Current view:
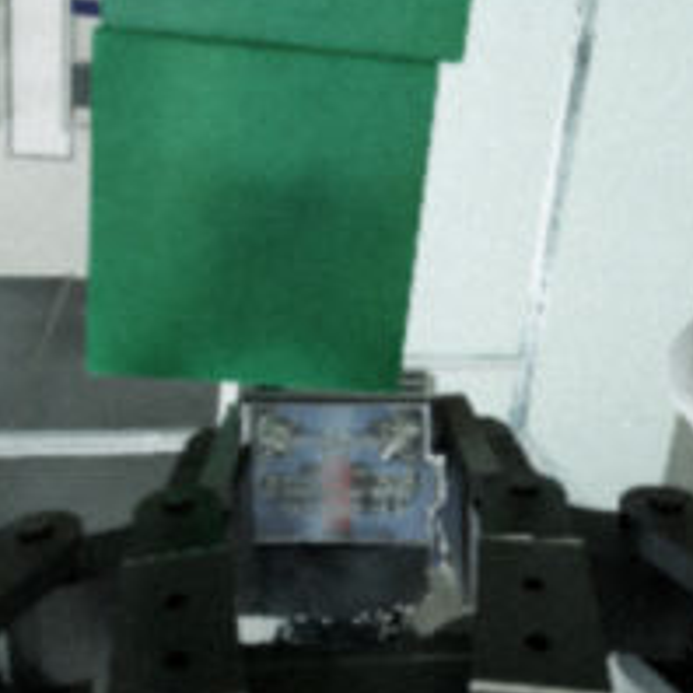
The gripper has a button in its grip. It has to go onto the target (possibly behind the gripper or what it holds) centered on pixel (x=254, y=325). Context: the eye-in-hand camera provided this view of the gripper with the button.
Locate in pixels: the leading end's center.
(342, 382)
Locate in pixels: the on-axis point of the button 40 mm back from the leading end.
(347, 598)
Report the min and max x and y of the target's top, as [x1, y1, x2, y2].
[82, 273, 400, 396]
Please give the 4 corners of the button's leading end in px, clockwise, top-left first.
(230, 398), (264, 368), (438, 368), (438, 398)
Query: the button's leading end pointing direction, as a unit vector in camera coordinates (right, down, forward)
[-0.02, -1.00, -0.01]
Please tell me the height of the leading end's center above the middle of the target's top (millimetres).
9.2 mm
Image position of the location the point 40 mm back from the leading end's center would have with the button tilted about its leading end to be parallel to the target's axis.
(322, 568)
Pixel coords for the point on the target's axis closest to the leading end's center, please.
(250, 372)
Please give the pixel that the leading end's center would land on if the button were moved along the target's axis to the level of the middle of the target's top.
(347, 335)
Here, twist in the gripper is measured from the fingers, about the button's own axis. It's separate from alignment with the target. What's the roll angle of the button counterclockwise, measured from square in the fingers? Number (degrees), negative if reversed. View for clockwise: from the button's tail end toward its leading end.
7
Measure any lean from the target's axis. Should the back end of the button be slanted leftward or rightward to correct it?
It should be slanted leftward.
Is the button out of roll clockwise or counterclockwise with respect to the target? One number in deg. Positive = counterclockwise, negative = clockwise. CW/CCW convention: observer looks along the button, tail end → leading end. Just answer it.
10
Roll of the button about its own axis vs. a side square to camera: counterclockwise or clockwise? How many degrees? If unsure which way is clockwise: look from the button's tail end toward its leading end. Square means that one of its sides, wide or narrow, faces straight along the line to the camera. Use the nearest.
counterclockwise, 7 deg
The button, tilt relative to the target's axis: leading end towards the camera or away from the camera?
away
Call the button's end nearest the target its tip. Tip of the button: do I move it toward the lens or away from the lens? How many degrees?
Toward the lens, 14°
